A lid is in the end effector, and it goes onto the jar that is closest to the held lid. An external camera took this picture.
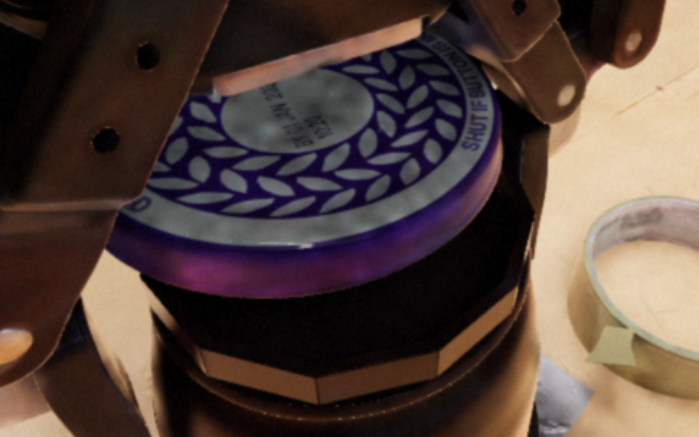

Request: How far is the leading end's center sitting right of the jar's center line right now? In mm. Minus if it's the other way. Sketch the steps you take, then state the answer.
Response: Leading end at (302, 137), jar at (347, 206)
Gap along the axis ≈ 4.6 mm
Pushed straight on, it lands at (304, 158)
Its miss has a component of 37.7 px left
Scale that way ≈ 6.26 px/mm
Offset = 37.7 / 6.26 = 6.0 mm
Final answer: -6.0

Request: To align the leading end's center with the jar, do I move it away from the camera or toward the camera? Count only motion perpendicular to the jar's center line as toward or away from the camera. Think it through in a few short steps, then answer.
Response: Leading end at (302, 137), jar at (347, 206)
Gap along the axis ≈ 4.6 mm
Pushed straight on, it lands at (304, 158)
Its miss has a component of 51.6 px away from the camera
Scale that way ≈ 4.07 px/mm
Offset = 51.6 / 4.07 = 12.7 mm
Final answer: toward

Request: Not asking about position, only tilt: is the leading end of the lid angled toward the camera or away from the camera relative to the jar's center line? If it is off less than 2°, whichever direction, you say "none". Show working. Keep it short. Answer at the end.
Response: If it were straight, the lid would be seen about 51° from end-on
It's seen about 51° from end-on
Its upper end leans 51 - 51 = 0°
Final answer: none

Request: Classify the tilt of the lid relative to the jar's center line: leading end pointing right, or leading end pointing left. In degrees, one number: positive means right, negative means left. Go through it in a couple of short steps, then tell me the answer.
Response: Leading end at (302, 137)
10 mm back along its center line: (297, 88)
If it were straight, that would be at (296, 88)
The difference has a component of 0.5 px right
At about 6.61 px/mm, that's 0.5 / 6.61 = 0.1 mm
Its upper end leans asin(0.1 / 10) = 1° that way, so its leading end points left
Final answer: -1
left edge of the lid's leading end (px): (75, 155)
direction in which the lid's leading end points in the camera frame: [-0.11, 0.78, 0.62]
